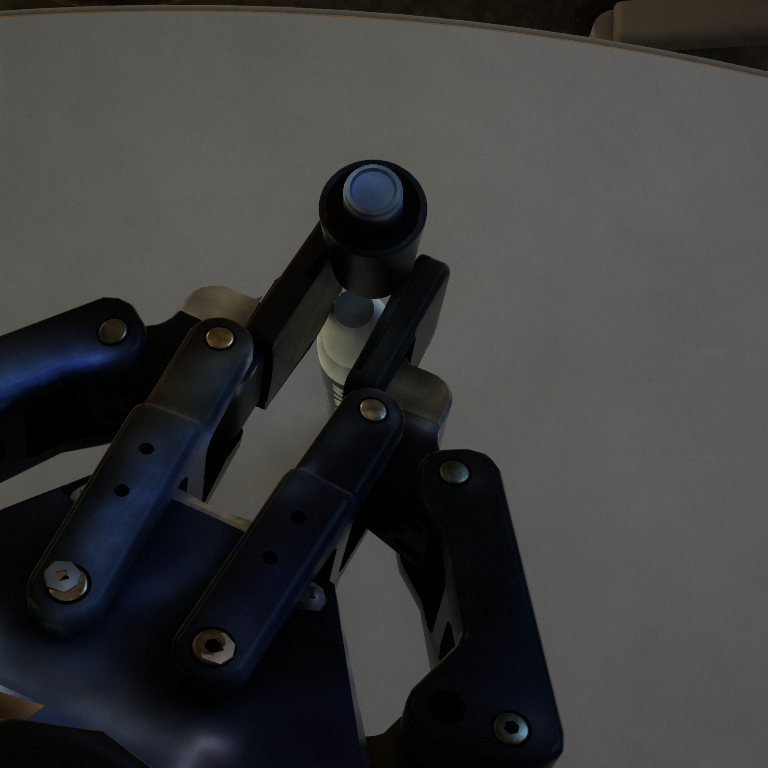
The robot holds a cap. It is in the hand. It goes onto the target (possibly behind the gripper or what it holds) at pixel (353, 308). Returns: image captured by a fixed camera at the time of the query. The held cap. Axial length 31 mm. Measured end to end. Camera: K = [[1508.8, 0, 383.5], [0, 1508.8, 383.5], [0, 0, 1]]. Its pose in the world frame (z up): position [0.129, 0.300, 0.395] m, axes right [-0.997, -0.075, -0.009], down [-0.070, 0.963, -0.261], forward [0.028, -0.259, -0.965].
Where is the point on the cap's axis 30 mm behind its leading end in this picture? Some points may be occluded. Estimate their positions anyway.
[373, 190]

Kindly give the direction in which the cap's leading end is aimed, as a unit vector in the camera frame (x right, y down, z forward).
[-0.01, 0.34, 0.94]

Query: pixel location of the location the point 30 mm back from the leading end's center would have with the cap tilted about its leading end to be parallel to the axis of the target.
[369, 203]

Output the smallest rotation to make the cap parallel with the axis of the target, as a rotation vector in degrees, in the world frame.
[-5, 1, 0]

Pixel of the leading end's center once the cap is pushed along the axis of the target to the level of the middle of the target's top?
[373, 288]

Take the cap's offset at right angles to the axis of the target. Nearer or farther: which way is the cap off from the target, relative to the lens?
Farther

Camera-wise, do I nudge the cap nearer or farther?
nearer

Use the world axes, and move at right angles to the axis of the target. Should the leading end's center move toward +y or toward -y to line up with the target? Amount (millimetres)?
+y, 4.4 mm

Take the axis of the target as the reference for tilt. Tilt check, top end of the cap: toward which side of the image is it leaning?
Right

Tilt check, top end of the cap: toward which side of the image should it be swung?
Left

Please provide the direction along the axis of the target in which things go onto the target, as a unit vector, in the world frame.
[0.00, 0.00, -1.00]

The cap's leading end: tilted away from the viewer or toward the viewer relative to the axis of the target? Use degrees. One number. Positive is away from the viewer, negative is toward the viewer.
-5

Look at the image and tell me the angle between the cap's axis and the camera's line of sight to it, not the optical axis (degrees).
24 degrees

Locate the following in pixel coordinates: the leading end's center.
[372, 263]

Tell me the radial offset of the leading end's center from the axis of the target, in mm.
5.7 mm
